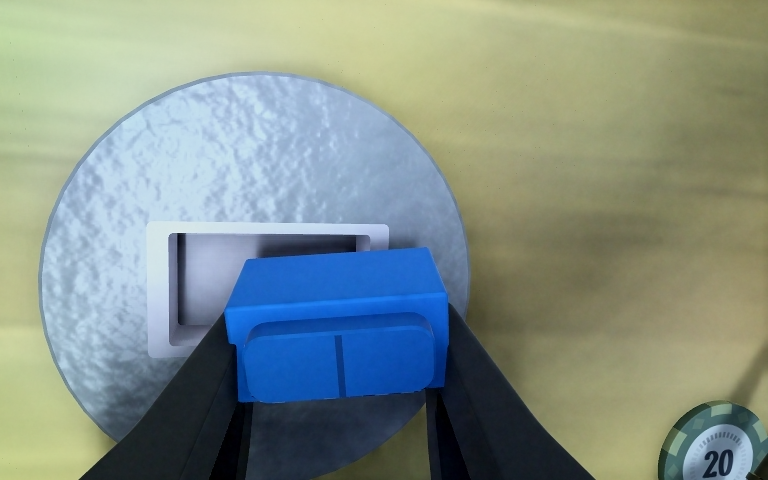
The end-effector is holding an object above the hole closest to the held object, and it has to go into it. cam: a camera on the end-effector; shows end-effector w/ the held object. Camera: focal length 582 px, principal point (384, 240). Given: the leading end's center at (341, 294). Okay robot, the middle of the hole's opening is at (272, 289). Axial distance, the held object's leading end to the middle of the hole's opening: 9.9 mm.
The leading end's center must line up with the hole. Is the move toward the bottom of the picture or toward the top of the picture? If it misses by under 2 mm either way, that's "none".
none
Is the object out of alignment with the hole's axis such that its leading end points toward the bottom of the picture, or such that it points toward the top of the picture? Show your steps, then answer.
Leading end at (341, 294)
20 mm back along its center line: (340, 352)
If it were straight, that would be at (363, 324)
The difference has a component of 27.7 px toward the bottom of the picture
At about 6.81 px/mm, that's 27.7 / 6.81 = 4.1 mm
Its back end leans asin(4.1 / 20) = 12° that way, so its leading end points toward the top of the picture
Answer: up
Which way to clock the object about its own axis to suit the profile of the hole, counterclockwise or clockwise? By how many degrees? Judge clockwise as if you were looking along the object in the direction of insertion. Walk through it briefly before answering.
Across its leading end, its midline runs from (250, 300) to (430, 288)
Matched to the hole, that would run from (249, 291) to (430, 297)
So it's rolled about 7° counterclockwise
Answer: 7 degrees clockwise
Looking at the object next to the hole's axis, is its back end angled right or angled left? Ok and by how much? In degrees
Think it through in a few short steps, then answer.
Leading end at (341, 294)
20 mm back along its center line: (340, 352)
If it were straight, that would be at (363, 324)
The difference has a component of 22.7 px left
At about 6.94 px/mm, that's 22.7 / 6.94 = 3.3 mm
Its back end leans asin(3.3 / 20) = 9° that way, so its leading end points right
Answer: 9 degrees left
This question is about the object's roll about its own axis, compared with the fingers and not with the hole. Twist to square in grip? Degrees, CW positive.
+5°
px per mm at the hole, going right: 5.4
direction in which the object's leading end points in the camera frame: [-0.07, -0.33, 0.94]
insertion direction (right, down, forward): [-0.23, -0.13, 0.96]
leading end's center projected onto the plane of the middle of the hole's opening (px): (332, 283)
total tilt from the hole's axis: 15 degrees
